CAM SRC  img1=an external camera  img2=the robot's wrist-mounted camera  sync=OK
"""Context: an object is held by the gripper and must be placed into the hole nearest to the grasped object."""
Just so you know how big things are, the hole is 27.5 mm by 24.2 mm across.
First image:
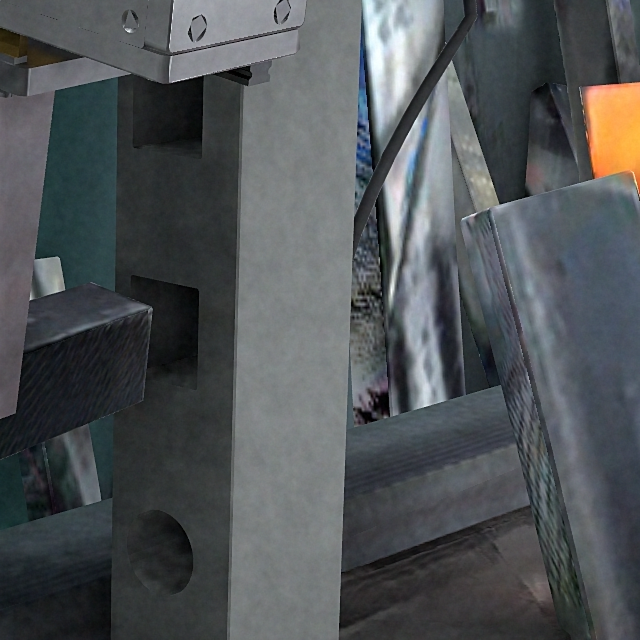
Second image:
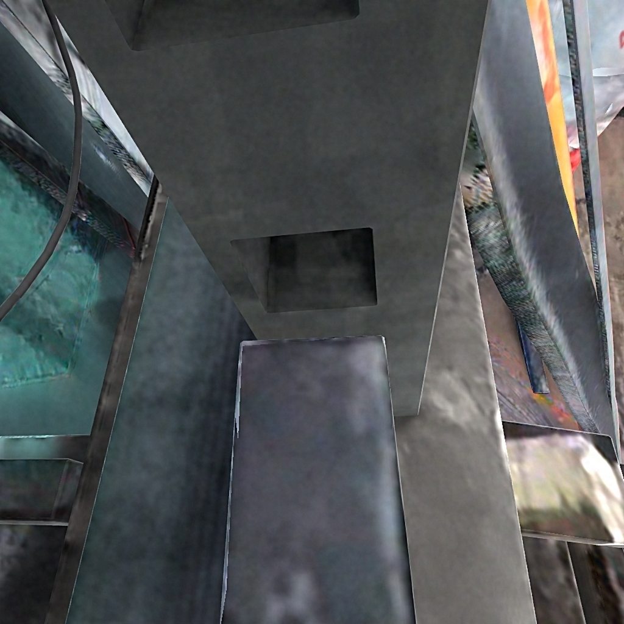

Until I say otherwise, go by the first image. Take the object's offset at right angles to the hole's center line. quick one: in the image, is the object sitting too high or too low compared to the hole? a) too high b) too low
a
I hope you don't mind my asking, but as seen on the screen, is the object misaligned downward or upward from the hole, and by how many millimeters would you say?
Upward, 1 mm
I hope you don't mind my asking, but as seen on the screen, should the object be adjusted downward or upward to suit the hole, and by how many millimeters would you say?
Downward, 1 mm
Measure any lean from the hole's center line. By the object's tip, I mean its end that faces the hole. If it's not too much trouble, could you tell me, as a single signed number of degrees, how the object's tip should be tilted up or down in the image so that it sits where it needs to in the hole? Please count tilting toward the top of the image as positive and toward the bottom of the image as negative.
-4°
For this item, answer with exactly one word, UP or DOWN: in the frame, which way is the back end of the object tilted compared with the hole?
DOWN
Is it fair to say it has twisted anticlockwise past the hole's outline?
No
